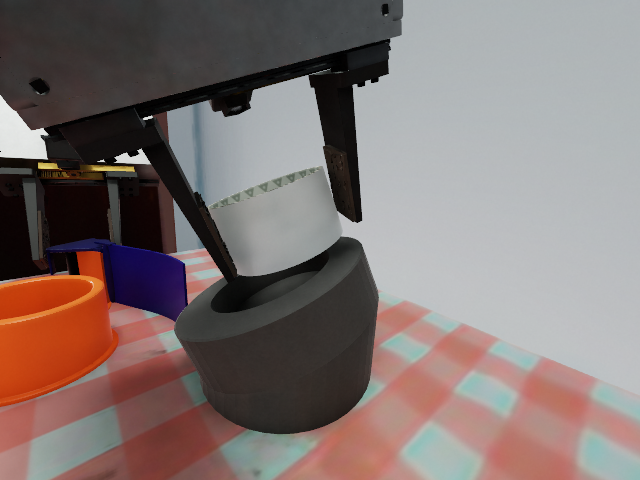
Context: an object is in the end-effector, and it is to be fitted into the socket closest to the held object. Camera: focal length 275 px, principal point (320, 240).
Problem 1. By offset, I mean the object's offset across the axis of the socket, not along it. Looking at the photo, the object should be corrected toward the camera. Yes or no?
Yes
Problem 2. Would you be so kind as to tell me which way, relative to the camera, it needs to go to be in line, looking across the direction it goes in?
Toward the camera
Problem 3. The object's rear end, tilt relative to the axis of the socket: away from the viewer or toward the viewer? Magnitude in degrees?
4° toward
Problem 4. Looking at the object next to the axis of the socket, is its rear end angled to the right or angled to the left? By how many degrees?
1° right
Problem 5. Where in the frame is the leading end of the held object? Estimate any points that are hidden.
(288, 245)
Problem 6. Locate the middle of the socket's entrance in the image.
(271, 275)
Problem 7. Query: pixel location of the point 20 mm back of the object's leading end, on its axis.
(278, 219)
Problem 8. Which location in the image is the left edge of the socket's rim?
(211, 302)
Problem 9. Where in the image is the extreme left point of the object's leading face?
(234, 268)
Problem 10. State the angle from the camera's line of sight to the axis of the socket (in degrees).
73
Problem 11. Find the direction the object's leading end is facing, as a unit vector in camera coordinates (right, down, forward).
[0.32, 0.89, 0.32]
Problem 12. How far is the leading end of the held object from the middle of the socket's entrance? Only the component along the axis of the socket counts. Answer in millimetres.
12 mm
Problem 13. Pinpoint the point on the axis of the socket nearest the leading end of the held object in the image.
(264, 259)
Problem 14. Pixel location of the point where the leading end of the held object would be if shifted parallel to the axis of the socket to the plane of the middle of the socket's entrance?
(294, 260)
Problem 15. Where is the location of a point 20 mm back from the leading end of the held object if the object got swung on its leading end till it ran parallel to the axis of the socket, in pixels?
(277, 219)
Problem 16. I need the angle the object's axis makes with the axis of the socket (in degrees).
5
